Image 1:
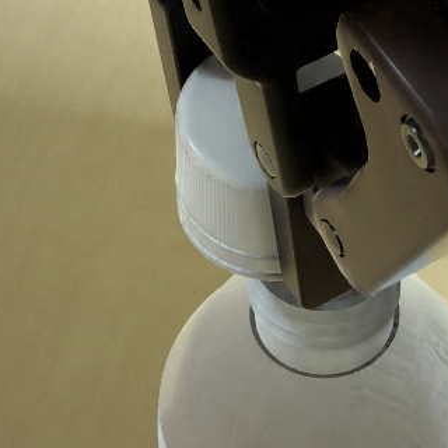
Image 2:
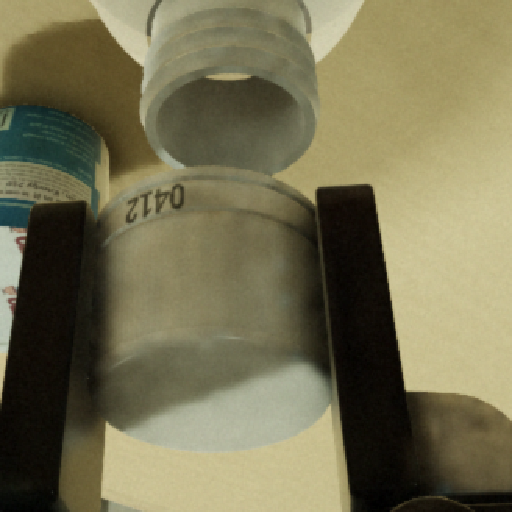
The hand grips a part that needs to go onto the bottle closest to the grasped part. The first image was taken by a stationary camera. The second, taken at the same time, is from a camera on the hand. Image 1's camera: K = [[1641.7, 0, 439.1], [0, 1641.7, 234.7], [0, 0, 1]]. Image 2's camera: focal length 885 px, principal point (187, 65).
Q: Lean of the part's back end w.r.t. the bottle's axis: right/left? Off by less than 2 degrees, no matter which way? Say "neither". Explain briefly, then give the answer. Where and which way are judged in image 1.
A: Leading end at (278, 197)
10 mm back along its center line: (276, 160)
If it were straight, that would be at (276, 160)
The difference has a component of 0.1 px right
At about 6.42 px/mm, that's 0.1 / 6.42 = 0.0 mm
Its back end leans asin(0.0 / 10) = 0° that way
Final answer: neither
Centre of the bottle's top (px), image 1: (324, 248)
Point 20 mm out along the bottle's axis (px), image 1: (323, 179)
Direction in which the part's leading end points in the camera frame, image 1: [-0.06, 0.55, 0.83]
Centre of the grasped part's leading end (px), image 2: (209, 241)
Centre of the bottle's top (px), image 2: (230, 127)
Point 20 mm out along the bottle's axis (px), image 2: (232, 240)
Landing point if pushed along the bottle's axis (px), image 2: (210, 158)
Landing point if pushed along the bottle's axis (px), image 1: (280, 248)
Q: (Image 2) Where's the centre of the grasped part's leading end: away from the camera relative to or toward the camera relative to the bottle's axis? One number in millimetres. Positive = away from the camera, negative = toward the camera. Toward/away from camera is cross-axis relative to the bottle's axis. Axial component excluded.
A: 6.7
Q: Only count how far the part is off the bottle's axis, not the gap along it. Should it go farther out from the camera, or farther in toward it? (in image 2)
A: Farther in toward the camera, 6.7 mm.
